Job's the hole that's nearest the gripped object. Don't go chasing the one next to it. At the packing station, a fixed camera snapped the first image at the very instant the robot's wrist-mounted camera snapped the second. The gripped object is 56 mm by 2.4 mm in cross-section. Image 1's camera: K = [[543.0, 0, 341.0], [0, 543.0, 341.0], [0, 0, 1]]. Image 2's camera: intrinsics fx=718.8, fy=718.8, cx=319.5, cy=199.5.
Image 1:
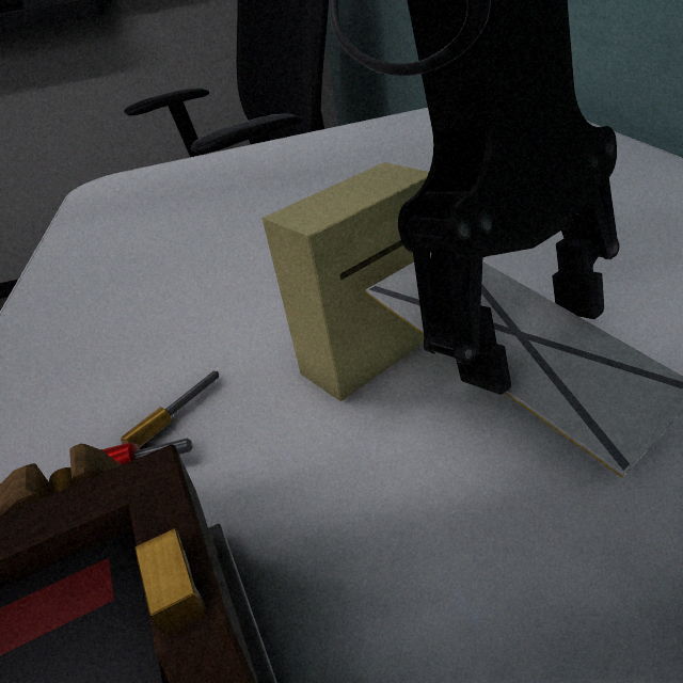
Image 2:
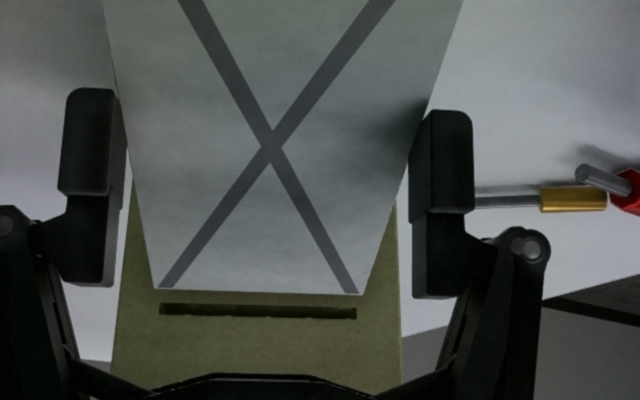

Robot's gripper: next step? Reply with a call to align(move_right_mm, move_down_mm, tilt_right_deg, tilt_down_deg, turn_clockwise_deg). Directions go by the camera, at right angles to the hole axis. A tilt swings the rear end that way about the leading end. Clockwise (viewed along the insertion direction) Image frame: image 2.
align(0.0, 2.0, -1, 11, 0)
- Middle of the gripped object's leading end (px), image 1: [408, 266]
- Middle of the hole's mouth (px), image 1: [383, 253]
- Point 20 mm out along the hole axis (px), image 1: [412, 264]
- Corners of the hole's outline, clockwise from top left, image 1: [339, 274], [422, 228], [422, 234], [340, 280]
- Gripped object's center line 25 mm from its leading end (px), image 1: [448, 291]
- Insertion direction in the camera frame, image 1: [-0.65, -0.37, 0.66]
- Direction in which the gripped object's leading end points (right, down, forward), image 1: [-0.65, -0.53, 0.54]
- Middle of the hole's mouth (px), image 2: [259, 311]
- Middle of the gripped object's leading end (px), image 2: [259, 288]
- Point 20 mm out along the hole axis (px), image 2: [259, 292]
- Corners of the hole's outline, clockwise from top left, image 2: [159, 302], [356, 307], [356, 319], [158, 314]
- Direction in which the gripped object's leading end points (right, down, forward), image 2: [-0.11, 0.56, 0.82]
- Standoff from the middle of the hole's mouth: 0.017 m
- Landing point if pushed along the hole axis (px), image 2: [259, 304]
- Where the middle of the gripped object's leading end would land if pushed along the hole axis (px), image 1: [383, 256]
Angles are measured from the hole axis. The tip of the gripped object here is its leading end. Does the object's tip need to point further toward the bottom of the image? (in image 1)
Yes
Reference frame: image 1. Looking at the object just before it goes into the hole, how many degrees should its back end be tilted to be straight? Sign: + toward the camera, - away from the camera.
+6°
